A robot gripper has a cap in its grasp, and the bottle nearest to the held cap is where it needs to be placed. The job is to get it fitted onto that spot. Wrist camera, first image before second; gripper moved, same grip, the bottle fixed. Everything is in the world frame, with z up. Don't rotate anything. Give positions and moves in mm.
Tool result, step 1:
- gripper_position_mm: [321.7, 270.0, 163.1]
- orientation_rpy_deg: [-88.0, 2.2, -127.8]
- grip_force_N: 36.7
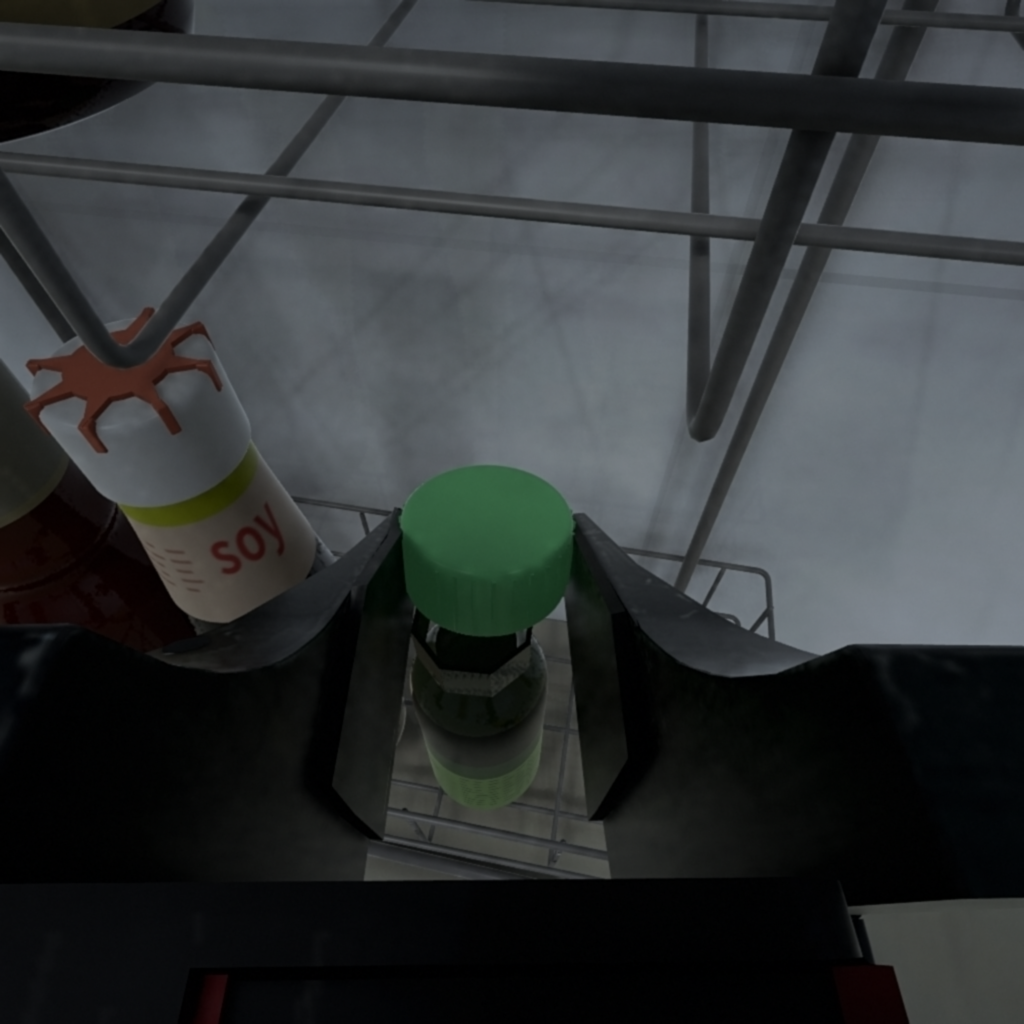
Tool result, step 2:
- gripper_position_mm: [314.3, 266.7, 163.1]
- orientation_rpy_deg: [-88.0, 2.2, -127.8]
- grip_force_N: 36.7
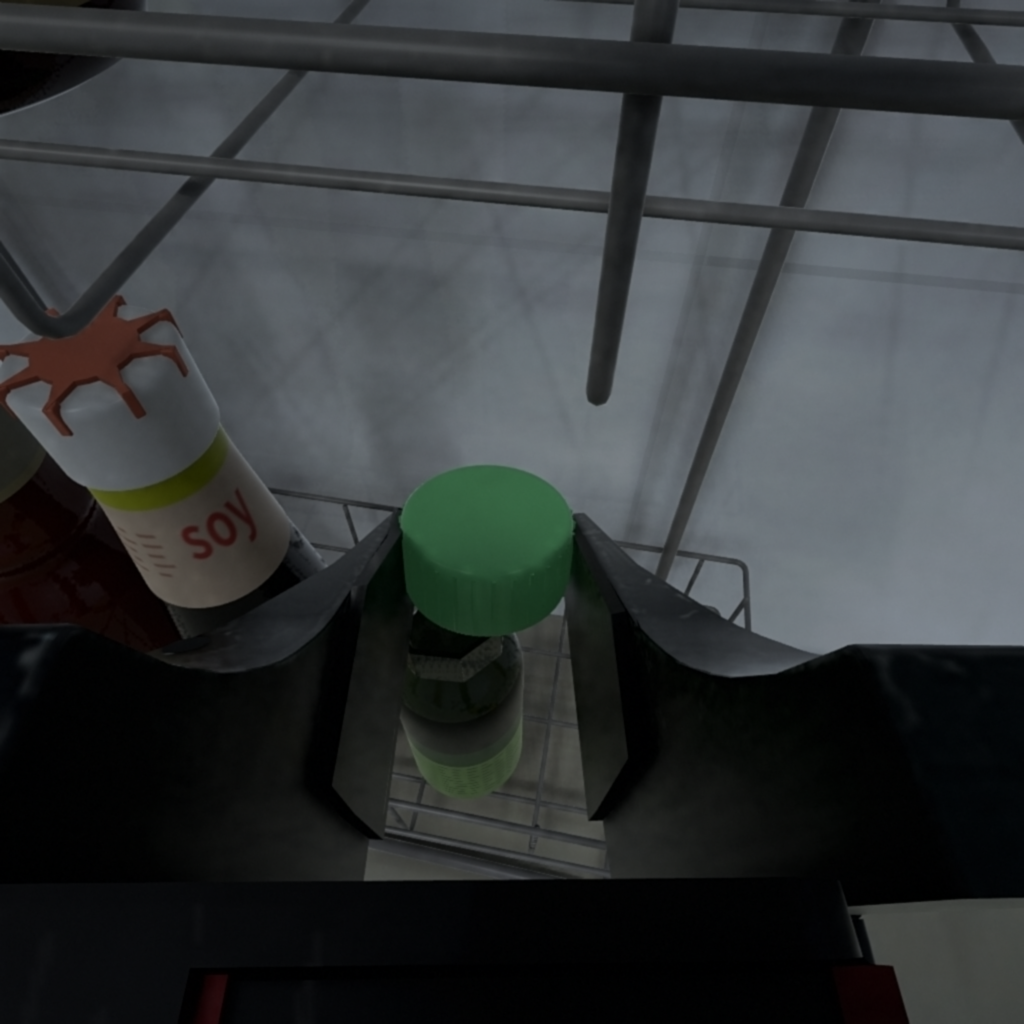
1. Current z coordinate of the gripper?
163.1

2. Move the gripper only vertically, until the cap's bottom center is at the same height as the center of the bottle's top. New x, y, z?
[314.3, 266.7, 146.6]

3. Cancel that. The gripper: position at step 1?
[321.7, 270.0, 163.1]

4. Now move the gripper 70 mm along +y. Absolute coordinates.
[314.3, 336.7, 163.1]
